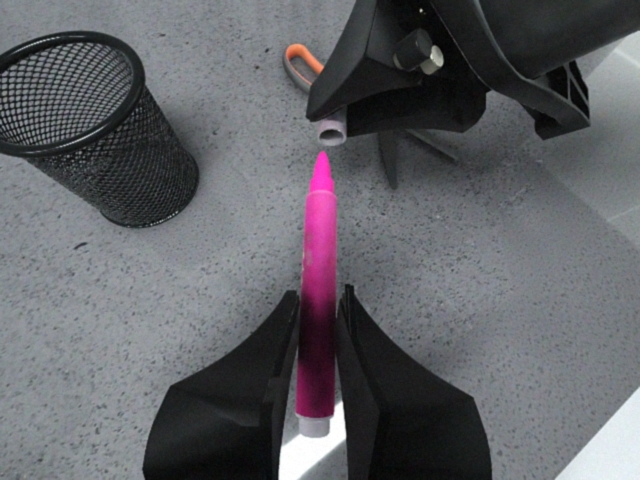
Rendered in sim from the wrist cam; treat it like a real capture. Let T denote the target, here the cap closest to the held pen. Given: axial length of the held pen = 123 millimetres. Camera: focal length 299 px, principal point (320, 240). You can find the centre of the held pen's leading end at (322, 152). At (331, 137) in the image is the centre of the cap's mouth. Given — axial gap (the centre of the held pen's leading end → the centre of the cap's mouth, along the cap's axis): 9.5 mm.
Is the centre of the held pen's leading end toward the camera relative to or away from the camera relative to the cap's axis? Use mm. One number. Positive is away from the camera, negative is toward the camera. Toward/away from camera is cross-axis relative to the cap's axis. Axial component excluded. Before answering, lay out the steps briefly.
Leading end at (322, 152), cap at (331, 137)
Gap along the axis ≈ 9.5 mm
Pushed straight in, it lands at (323, 136)
Its miss has a component of 1.1 px toward the camera
Scale that way ≈ 1.27 px/mm
Offset = 1.1 / 1.27 = 0.9 mm
Answer: -0.9
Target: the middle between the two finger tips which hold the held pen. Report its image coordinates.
(318, 306)
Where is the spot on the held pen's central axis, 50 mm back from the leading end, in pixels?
(319, 247)
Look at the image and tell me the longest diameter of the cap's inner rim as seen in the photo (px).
24 px
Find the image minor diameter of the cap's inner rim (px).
16 px
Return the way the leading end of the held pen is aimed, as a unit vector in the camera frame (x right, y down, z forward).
[0.03, -0.95, 0.31]
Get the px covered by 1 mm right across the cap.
1.9
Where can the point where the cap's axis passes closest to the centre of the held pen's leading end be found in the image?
(331, 153)
